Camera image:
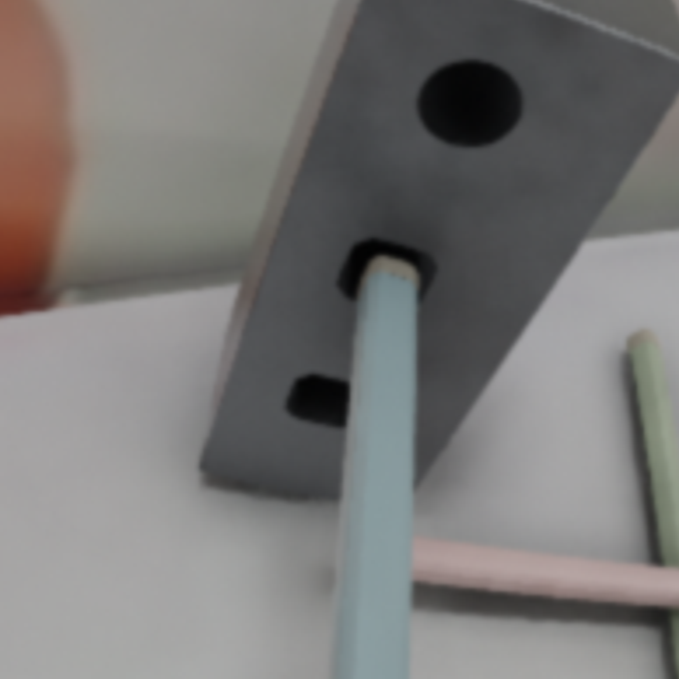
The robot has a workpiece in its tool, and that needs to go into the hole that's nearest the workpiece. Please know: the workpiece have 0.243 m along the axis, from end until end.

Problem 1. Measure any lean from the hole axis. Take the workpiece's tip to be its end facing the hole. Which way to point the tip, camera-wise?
Toward the camera.
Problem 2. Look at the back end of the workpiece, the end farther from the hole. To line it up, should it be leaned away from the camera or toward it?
Away
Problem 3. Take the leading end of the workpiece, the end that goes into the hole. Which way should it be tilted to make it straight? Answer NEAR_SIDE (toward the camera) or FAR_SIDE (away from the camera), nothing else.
NEAR_SIDE
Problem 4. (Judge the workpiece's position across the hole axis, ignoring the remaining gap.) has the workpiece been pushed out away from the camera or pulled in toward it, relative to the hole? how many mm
pulled in toward the camera, 4.8 mm
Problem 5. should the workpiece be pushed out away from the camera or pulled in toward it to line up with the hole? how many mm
pushed out away from the camera, 4.8 mm
